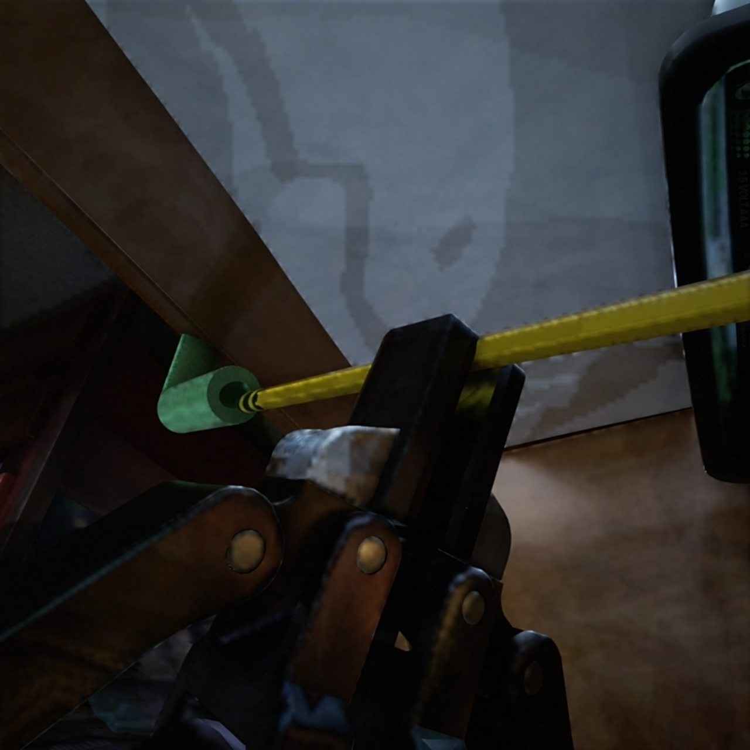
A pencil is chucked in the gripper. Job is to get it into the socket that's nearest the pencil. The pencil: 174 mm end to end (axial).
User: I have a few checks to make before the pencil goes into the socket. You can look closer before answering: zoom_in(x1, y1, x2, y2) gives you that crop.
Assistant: zoom_in(200, 360, 300, 460)
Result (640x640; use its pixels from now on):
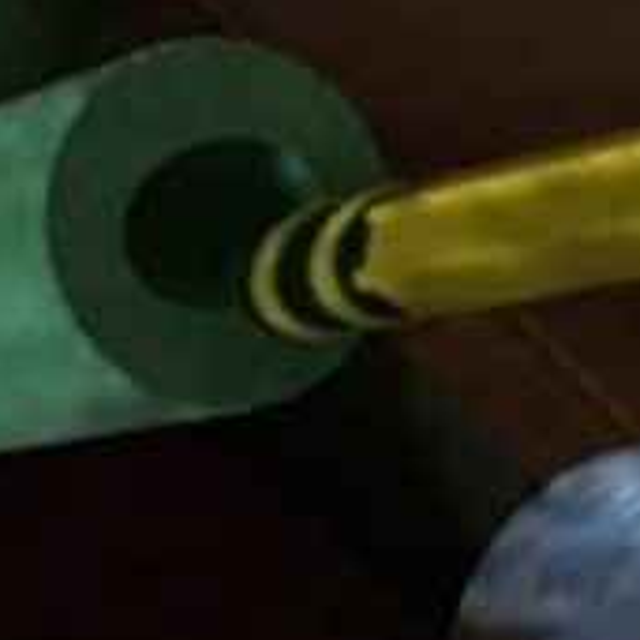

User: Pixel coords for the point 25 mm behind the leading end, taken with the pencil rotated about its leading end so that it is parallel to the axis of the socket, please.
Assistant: [539, 227]

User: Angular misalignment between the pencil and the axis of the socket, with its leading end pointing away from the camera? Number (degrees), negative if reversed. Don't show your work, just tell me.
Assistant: -1

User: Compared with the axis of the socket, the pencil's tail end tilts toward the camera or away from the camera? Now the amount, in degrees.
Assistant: Away, 1 degree

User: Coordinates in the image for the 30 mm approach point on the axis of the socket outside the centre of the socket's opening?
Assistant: [491, 153]

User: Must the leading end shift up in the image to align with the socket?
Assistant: Yes

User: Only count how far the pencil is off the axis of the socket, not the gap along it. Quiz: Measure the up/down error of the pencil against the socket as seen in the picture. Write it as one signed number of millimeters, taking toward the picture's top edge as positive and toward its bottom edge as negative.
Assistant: -3.7 mm

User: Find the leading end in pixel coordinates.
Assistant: [305, 279]

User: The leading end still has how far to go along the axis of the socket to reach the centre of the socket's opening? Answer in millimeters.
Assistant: 7.6 mm

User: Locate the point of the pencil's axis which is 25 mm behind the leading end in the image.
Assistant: [551, 226]

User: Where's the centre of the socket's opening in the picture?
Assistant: [225, 223]

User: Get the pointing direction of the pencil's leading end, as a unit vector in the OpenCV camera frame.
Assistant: [-0.59, 0.13, 0.79]

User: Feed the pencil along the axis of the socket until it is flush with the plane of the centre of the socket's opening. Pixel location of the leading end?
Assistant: [244, 293]
